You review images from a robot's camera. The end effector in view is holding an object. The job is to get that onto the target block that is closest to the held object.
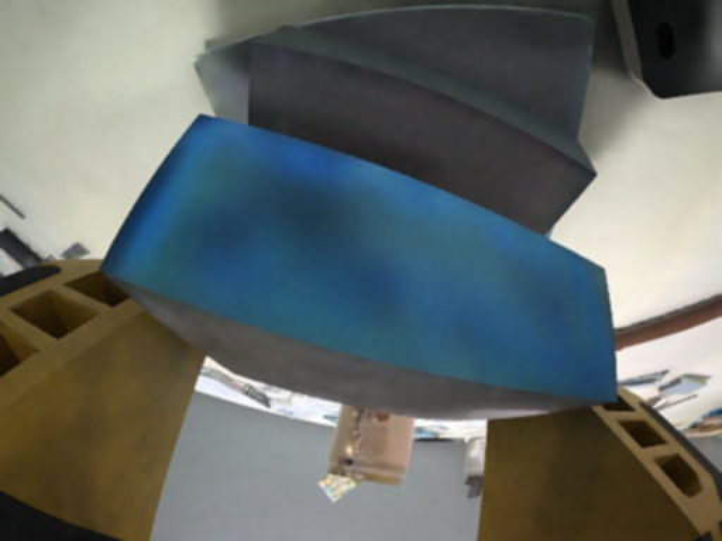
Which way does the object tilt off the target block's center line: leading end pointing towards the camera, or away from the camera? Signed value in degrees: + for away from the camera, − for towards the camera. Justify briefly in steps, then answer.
Leading end at (380, 290)
20 mm back along its center line: (363, 378)
If it were straight, that would be at (363, 375)
The difference has a component of 4.2 px away from the camera
At about 1.48 px/mm, that's 4.2 / 1.48 = 2.8 mm
Its rear end leans asin(2.8 / 20) = 8° that way, so its leading end points towards the camera
=> -8
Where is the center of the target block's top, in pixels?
(398, 202)
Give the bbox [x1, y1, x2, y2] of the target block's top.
[247, 41, 602, 303]
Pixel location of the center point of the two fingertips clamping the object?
(373, 326)
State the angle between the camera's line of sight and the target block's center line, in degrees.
41°
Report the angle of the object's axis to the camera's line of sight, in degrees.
65°
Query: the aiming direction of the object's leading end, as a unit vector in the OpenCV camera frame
[0.19, -0.87, 0.46]
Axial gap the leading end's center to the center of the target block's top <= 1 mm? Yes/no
no
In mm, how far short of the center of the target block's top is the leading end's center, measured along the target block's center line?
29.7 mm
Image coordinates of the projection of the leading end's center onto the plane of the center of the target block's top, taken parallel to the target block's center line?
(396, 203)
